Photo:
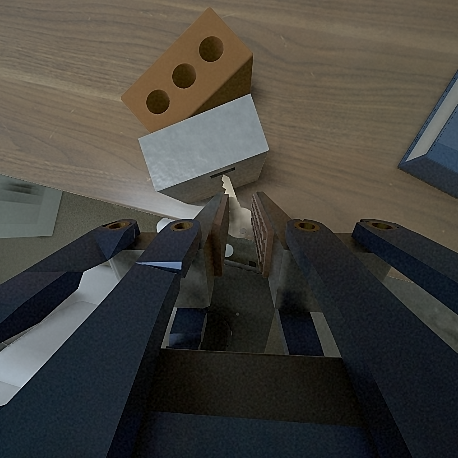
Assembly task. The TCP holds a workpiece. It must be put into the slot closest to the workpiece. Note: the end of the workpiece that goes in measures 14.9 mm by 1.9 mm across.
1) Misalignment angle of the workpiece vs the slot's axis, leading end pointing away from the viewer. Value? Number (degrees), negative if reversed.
-2
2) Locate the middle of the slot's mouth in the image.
(222, 173)
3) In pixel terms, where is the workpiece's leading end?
(223, 174)
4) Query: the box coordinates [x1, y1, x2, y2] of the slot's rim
[209, 166, 235, 178]
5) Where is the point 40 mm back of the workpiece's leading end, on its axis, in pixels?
(242, 229)
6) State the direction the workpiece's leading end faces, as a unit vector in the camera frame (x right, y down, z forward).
[-0.32, -0.95, -0.02]
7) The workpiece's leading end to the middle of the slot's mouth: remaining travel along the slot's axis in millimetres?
1.6 mm
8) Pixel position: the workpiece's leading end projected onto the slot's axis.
(223, 175)
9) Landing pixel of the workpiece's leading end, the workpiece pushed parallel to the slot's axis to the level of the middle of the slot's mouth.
(223, 172)
